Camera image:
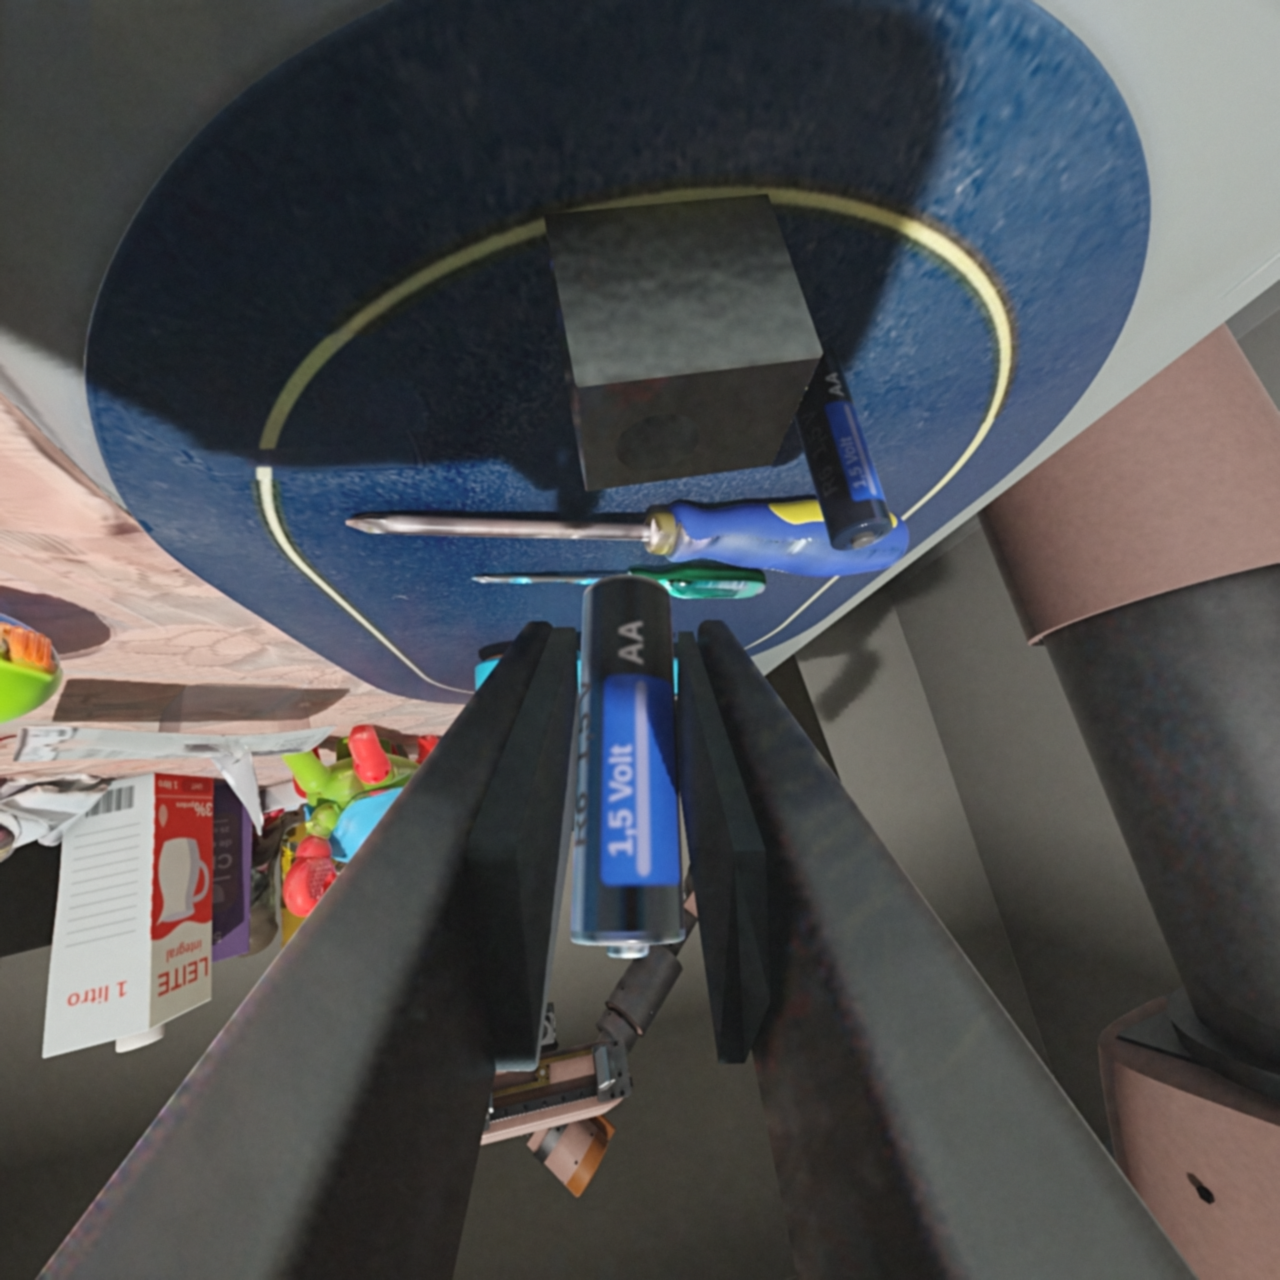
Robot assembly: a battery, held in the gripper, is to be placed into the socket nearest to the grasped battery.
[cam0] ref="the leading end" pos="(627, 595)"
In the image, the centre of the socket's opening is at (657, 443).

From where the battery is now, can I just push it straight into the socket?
No. Swing the battery's rear end 9 degrees to the right and 10 degrees away from the viewer, pivoting on its leading end. Move the battery 11 mm to the right and 5 mm away from the viewer. Then guide it straight in.
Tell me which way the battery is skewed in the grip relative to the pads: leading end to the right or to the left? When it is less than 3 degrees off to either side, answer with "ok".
ok
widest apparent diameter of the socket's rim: 87 px
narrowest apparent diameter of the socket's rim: 52 px
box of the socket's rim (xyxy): [615, 414, 700, 469]
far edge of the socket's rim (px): (660, 468)
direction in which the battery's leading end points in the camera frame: [-0.01, -0.90, 0.43]
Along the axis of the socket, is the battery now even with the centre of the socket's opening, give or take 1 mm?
no
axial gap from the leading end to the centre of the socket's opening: 30 mm
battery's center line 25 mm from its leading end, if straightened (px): (657, 750)
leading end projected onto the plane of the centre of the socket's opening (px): (596, 439)
